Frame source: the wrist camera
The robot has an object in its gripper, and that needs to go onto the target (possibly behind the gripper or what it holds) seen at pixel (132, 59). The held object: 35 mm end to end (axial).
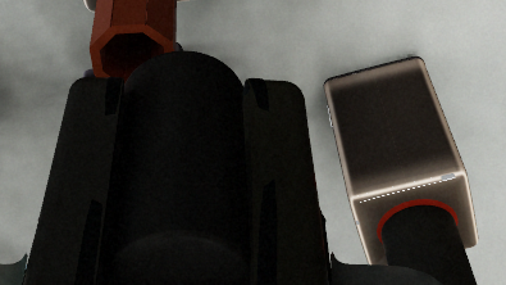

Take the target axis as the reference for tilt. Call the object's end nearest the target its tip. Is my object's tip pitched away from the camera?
Yes.
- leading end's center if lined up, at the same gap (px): (128, 104)
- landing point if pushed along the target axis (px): (183, 59)
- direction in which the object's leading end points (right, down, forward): [-0.01, -0.49, 0.87]

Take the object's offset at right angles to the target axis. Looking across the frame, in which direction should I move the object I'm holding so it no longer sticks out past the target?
To the left.

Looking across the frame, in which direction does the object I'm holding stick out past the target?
To the right.
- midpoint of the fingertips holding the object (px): (183, 152)
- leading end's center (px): (183, 105)
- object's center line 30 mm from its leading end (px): (182, 265)
